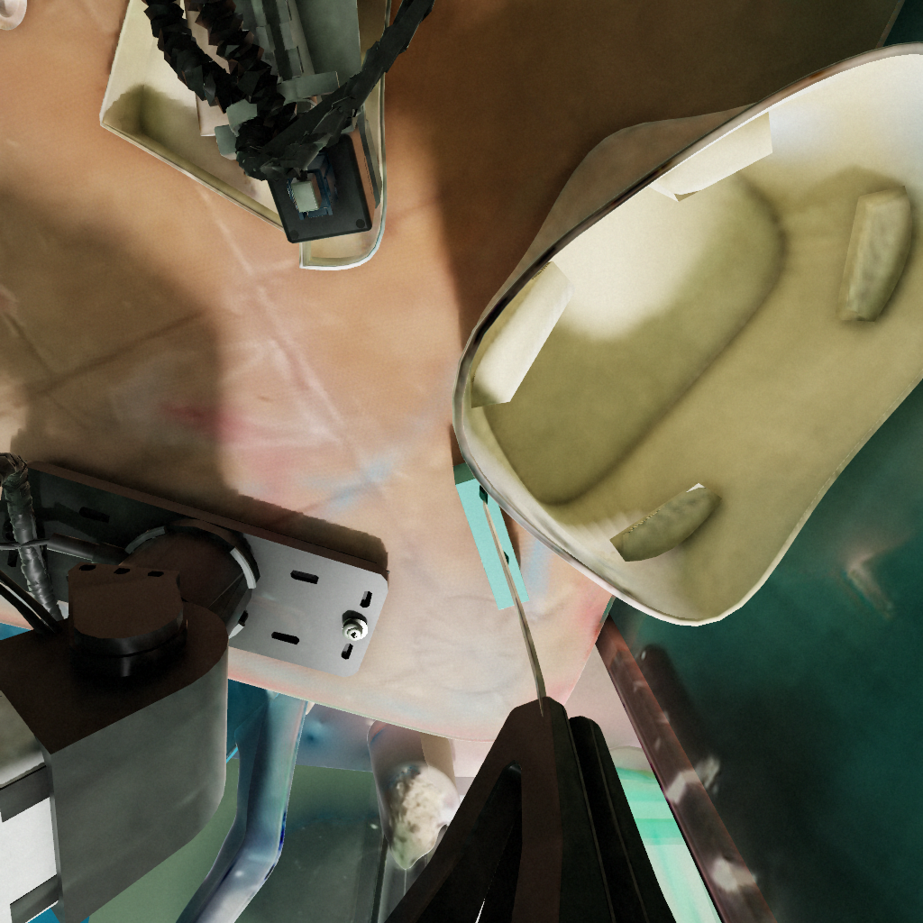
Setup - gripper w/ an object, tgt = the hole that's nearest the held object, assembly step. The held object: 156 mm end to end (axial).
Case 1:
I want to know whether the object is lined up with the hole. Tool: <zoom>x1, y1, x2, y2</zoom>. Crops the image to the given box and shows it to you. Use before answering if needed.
<zoom>410, 460, 510, 560</zoom>
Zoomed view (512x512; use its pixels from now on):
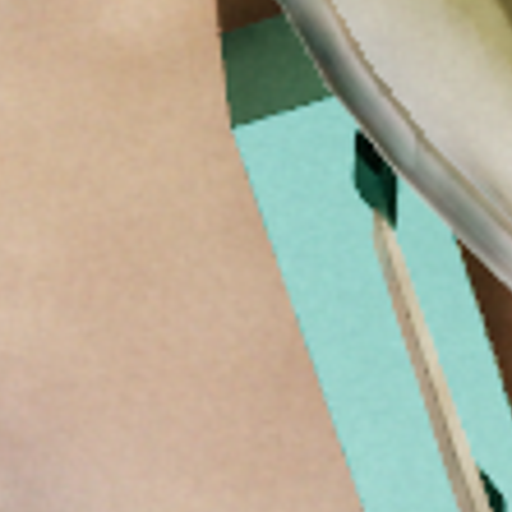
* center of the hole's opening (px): (375, 179)
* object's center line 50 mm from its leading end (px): (451, 472)
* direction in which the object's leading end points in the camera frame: [-0.06, -0.26, 0.96]
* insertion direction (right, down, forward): [-0.05, -0.29, 0.96]
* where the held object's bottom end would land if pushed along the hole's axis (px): (358, 135)
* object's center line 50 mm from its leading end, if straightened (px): (445, 487)
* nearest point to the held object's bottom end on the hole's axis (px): (402, 284)
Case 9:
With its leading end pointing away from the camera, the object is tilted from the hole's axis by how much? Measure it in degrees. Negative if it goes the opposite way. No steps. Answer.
1
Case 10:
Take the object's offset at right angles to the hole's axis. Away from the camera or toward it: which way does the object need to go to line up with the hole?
away
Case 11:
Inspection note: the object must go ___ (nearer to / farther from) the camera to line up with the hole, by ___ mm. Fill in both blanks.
Farther from, 4.9 mm
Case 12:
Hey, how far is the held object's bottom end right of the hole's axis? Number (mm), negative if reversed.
-0.6
